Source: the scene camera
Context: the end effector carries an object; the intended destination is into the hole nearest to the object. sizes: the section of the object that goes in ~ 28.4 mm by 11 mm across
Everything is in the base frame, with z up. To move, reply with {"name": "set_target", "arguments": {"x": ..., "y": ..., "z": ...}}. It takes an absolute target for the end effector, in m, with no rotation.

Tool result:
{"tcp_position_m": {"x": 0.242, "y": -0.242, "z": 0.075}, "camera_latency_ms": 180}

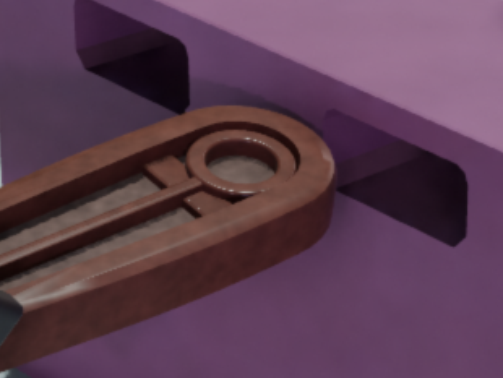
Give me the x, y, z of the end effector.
{"x": 0.242, "y": -0.242, "z": 0.075}
